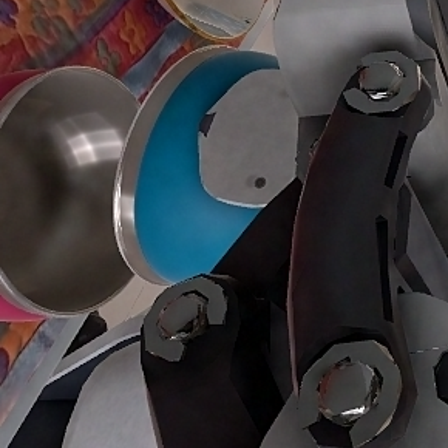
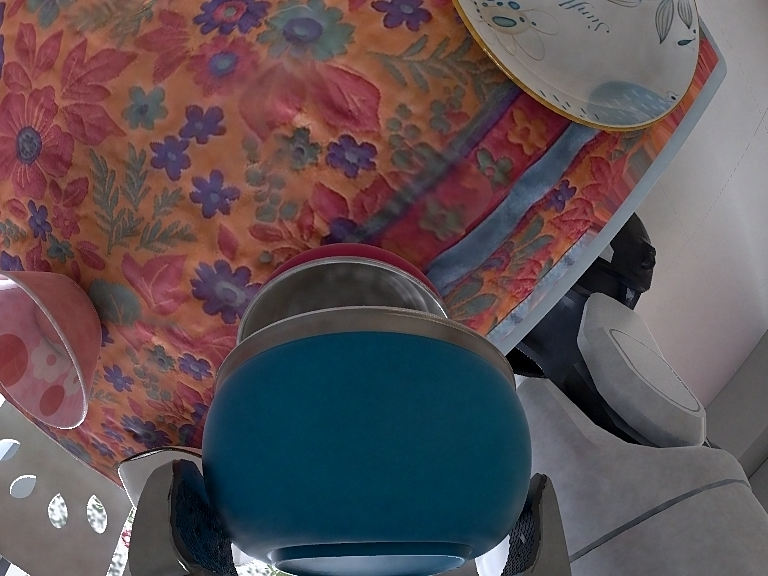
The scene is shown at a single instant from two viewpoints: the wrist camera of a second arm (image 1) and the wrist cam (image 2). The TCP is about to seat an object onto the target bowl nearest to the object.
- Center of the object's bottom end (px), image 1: (202, 161)
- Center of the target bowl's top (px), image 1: (88, 187)
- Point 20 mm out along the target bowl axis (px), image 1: (129, 183)
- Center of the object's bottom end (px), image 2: (365, 419)
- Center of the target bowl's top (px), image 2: (346, 367)
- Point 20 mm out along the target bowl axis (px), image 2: (346, 390)
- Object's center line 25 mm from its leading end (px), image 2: (367, 475)
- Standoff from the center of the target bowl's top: 50 mm
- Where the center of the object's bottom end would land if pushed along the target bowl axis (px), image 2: (363, 352)
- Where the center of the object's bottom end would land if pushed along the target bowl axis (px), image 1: (103, 170)

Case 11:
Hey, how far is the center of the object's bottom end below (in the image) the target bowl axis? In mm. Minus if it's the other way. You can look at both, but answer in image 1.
-7

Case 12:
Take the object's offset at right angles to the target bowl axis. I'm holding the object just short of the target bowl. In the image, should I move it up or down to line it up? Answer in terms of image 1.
down

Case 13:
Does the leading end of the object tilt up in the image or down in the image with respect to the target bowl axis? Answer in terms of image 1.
Up

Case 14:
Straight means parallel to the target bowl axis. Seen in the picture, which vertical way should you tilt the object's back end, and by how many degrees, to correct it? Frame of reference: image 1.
Up, 14°

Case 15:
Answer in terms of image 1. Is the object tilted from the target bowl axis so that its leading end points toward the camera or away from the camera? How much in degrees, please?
3° away

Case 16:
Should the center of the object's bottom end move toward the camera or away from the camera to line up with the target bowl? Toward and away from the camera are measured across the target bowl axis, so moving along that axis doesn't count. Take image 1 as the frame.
Toward

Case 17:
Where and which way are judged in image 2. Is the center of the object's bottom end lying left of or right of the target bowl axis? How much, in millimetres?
9 mm right
